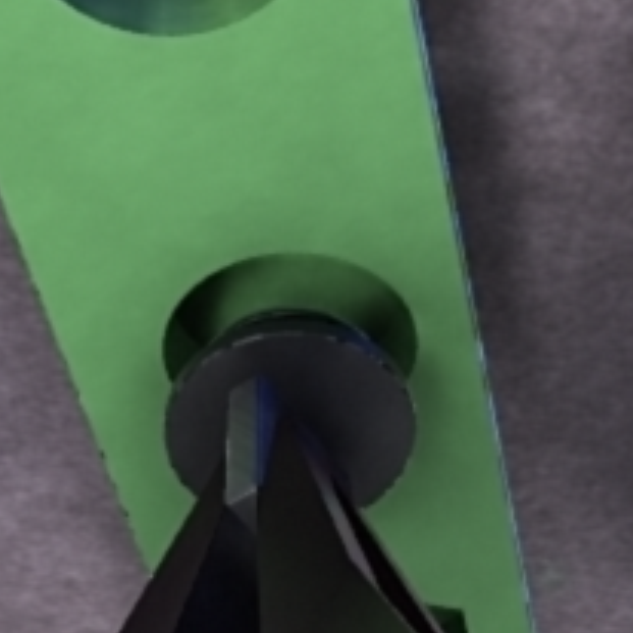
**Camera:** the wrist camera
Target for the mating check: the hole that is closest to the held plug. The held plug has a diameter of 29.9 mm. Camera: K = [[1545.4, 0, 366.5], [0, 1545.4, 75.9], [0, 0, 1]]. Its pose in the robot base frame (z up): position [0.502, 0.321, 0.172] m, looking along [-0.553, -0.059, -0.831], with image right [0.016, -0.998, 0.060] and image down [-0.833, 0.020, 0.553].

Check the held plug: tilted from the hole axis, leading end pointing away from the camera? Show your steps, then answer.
If it were straight, the held plug would be seen about 44° from end-on
It's seen about 38° from end-on
Its back end leans 44 - 38 = 6° toward the camera, so its leading end points away from the camera
So: yes
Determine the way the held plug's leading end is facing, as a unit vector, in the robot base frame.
[-0.11, -0.01, -0.99]
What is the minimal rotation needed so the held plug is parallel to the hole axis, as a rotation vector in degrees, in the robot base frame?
[0, -6, 0]
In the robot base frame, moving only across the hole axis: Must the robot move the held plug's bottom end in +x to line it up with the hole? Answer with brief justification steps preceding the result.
Move right ≈ 0.2 mm, along [0.01, -1.00, 0.00]
Move away from the camera ≈ -2.6 mm, along [-1.00, -0.01, 0.00]
x: 0.2 × 0.01 + -2.6 × -1.0 = 2.6 mm
So: yes
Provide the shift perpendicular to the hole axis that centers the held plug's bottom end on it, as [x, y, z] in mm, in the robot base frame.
[2.6, -0.2, 0.0]
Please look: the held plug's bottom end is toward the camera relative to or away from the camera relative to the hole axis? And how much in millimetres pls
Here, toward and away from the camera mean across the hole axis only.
away, 2.6 mm
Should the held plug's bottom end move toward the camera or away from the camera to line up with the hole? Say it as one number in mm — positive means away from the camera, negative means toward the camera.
-2.6
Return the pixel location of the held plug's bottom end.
(289, 372)
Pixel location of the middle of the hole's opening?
(290, 350)
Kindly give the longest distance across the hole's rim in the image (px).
255 px
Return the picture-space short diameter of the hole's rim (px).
187 px
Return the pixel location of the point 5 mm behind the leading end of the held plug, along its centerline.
(290, 397)
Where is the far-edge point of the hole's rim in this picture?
(293, 440)
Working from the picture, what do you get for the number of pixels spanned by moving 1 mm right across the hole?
8.0
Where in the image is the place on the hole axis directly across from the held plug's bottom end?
(291, 357)
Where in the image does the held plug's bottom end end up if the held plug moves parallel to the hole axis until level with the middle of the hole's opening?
(289, 365)
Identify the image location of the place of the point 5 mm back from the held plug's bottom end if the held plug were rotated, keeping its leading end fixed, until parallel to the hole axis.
(290, 401)
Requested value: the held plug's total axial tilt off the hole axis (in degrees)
6°
